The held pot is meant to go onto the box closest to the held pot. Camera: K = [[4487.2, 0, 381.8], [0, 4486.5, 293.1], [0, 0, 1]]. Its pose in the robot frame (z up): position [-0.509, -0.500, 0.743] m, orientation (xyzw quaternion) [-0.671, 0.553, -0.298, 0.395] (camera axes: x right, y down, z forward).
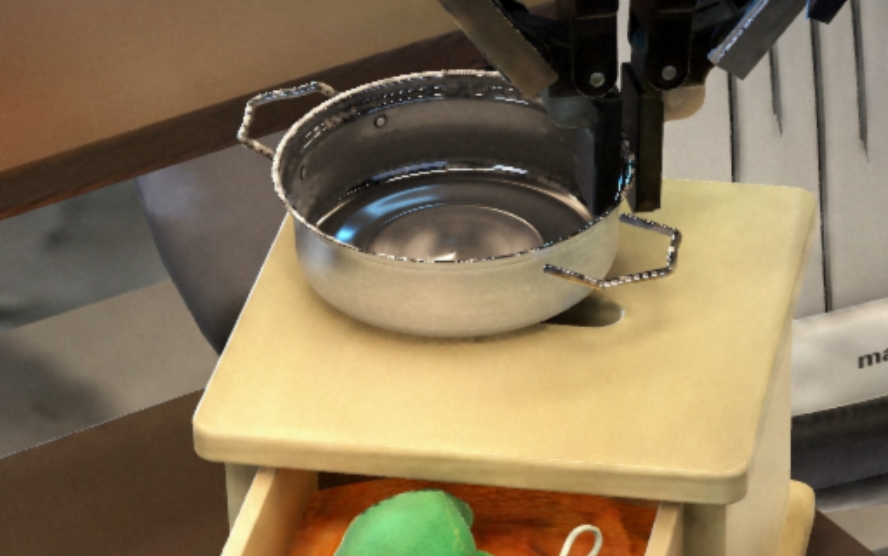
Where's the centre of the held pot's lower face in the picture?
(457, 255)
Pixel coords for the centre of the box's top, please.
(515, 302)
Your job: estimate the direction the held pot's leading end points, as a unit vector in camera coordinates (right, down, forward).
[0.04, 0.83, 0.55]
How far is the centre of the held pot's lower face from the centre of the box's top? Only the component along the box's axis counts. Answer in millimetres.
2.7 mm
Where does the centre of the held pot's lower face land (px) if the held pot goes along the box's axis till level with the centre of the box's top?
(457, 263)
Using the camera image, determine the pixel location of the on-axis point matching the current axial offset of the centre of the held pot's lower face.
(515, 294)
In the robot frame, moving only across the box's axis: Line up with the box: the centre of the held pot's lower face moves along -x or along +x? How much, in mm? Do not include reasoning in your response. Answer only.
18.3 mm -x
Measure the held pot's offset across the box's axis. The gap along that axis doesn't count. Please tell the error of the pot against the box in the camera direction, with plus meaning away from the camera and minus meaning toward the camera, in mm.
+22.0 mm
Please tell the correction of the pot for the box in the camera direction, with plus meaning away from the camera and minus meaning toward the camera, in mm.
-22.0 mm
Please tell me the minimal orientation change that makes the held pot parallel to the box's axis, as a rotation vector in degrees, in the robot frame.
[-1, 3, 0]
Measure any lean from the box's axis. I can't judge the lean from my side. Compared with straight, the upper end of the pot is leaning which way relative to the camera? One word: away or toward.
toward
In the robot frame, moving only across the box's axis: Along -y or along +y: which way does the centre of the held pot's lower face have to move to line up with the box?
-y
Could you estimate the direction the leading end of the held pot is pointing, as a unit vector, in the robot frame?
[0.05, 0.01, -1.00]
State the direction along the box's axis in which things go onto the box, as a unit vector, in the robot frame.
[0.00, 0.00, -1.00]
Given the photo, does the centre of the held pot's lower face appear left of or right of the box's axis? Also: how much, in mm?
15.7 mm left
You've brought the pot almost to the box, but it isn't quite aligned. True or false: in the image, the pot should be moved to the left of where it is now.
False
